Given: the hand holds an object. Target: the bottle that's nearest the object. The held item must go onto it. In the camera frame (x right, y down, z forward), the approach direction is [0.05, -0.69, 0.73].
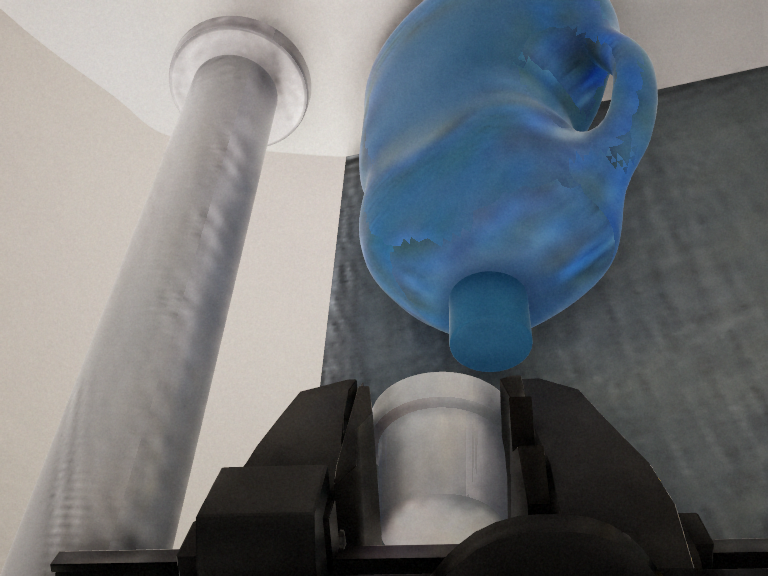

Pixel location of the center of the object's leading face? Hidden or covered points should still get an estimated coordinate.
[442, 421]
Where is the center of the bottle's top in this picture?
[490, 346]
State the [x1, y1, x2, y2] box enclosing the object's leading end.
[370, 369, 515, 467]
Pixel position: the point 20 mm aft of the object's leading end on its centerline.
[442, 516]
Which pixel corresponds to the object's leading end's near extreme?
[439, 369]
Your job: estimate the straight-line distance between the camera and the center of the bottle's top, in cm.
16.0 cm
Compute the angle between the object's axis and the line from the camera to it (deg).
48°
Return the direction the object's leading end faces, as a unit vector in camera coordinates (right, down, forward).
[0.05, -0.63, 0.77]
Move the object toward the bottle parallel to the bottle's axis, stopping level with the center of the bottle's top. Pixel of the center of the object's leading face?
[442, 355]
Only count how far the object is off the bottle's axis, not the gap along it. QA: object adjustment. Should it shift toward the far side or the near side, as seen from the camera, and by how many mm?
Near side, 2.4 mm
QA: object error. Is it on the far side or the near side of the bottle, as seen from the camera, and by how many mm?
Far side, 2.4 mm
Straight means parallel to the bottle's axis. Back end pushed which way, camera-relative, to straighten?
Away from the camera.
